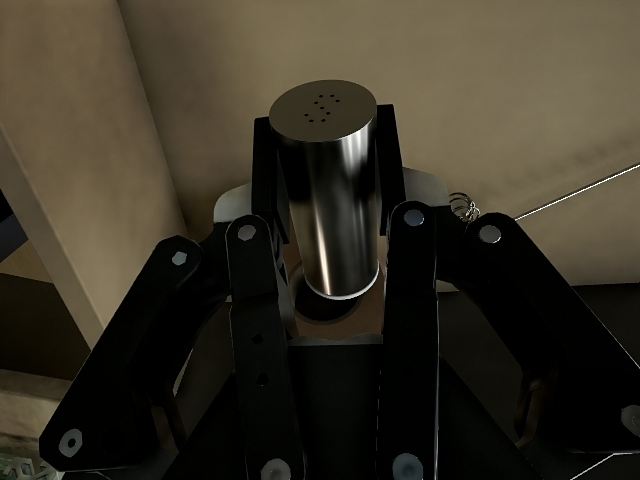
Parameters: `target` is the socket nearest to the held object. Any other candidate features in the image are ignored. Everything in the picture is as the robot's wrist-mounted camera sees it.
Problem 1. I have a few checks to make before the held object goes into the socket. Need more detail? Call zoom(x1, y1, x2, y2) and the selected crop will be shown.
zoom(190, 30, 550, 390)
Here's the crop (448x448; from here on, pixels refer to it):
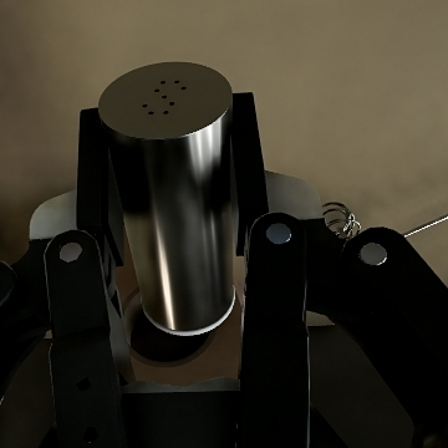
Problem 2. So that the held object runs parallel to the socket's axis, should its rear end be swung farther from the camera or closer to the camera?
closer
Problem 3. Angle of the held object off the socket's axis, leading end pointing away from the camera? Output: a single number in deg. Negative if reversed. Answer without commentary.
-6
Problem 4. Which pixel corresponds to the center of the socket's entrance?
(167, 319)
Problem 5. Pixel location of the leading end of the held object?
(187, 296)
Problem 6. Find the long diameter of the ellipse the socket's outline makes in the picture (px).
90 px
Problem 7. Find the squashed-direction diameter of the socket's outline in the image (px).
79 px
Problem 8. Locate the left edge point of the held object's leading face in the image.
(141, 304)
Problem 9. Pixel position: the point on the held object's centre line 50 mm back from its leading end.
(174, 191)
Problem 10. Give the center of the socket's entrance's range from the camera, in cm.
19.9 cm
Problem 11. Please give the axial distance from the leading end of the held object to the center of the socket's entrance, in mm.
16.2 mm
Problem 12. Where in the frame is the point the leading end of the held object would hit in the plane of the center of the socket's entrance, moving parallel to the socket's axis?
(191, 317)
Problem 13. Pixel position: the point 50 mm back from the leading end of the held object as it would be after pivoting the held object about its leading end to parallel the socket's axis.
(172, 206)
